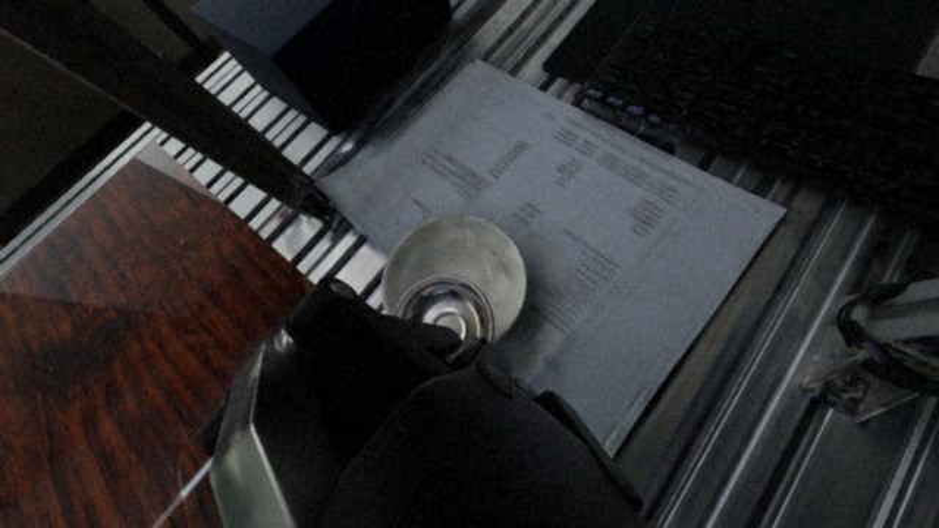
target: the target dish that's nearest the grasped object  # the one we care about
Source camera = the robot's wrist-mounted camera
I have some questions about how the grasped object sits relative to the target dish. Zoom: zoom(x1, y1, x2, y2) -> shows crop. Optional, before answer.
zoom(240, 80, 680, 520)
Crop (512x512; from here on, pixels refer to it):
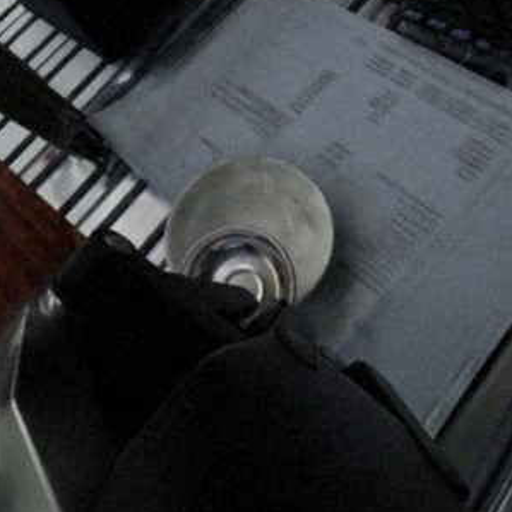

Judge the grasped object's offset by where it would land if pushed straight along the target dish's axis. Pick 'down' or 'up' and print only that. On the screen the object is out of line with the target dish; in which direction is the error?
down

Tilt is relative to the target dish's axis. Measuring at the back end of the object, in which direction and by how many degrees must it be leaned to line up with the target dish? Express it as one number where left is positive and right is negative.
-7°

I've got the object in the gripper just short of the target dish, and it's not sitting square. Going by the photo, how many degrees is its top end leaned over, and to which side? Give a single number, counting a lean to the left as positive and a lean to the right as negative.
7°

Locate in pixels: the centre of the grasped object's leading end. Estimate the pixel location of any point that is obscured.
(242, 290)

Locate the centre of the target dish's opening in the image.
(245, 231)

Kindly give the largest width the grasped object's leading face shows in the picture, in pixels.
90

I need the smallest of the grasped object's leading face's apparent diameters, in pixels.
81

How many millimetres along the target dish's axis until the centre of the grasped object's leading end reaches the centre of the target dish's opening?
Unclear from this far: roughly 0 to 12 mm. A closer look would help.

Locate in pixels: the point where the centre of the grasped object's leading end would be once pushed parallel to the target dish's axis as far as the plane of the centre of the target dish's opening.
(244, 291)
